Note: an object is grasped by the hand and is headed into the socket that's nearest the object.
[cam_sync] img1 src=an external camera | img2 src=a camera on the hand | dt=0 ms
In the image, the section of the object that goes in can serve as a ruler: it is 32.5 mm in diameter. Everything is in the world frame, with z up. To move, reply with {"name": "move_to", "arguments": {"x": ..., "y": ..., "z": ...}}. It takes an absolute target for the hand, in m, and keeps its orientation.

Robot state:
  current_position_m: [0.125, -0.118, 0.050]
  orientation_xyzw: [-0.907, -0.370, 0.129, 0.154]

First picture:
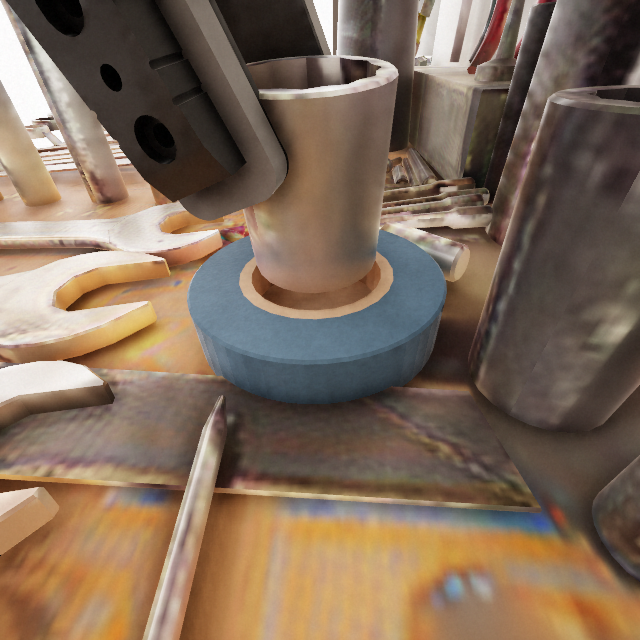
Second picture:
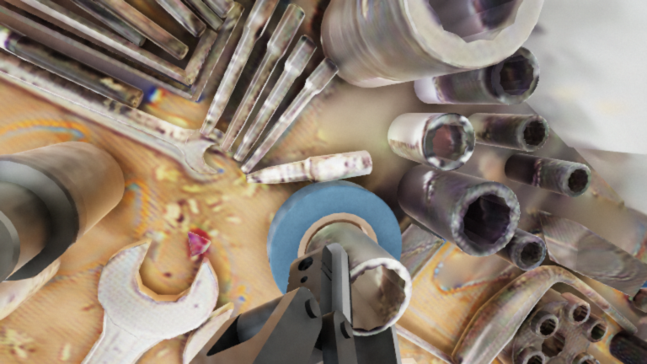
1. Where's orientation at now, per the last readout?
[-0.907, -0.370, 0.129, 0.154]
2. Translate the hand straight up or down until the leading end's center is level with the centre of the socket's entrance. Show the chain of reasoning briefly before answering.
Now at [0.125, -0.118, 0.050]
Move by [0.000, 0.000, -0.004]
x: 0.125 + 0.000 = 0.125
y: -0.118 + 0.000 = -0.118
z: 0.050 - 0.004 = 0.046
So: {"name": "move_to", "arguments": {"x": 0.125, "y": -0.118, "z": 0.046}}
